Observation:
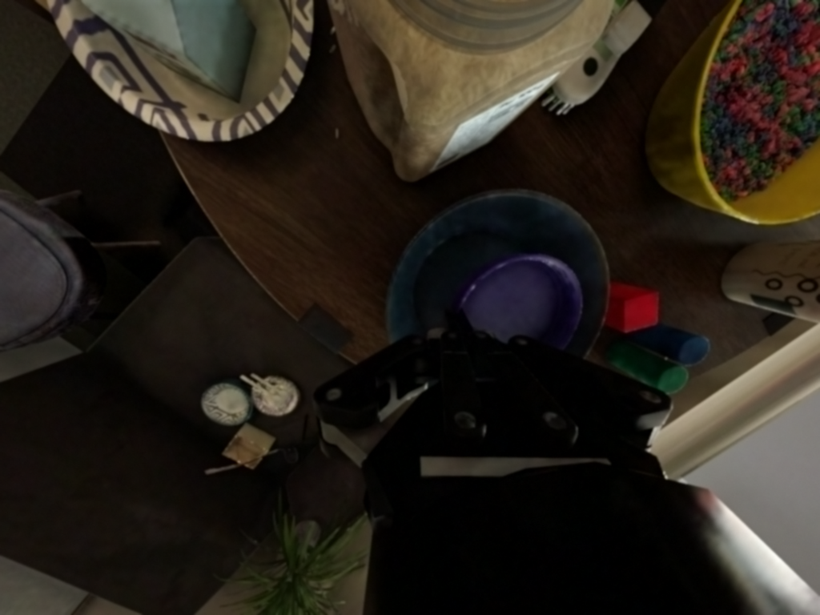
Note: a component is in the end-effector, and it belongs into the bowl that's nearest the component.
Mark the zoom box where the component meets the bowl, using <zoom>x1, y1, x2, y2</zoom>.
<zoom>300, 120, 690, 510</zoom>
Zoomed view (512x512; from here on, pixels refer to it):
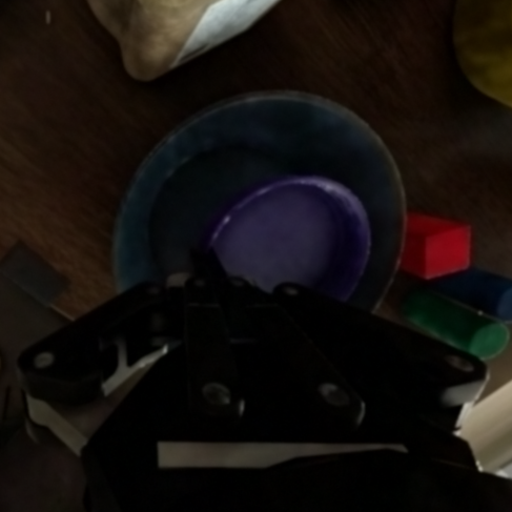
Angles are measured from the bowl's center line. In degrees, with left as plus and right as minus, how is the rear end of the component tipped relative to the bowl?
-6°
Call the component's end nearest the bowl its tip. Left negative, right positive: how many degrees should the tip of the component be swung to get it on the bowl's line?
6°
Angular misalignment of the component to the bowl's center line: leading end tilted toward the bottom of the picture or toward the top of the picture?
up
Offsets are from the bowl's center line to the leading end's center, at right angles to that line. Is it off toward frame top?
Yes
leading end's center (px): (270, 256)
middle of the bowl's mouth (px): (260, 254)
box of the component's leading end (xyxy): [193, 175, 344, 324]
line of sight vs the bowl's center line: 30°
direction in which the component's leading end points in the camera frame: [-0.18, -0.38, 0.91]
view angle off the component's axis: 40°
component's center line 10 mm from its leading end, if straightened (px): (279, 262)
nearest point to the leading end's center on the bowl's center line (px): (266, 259)
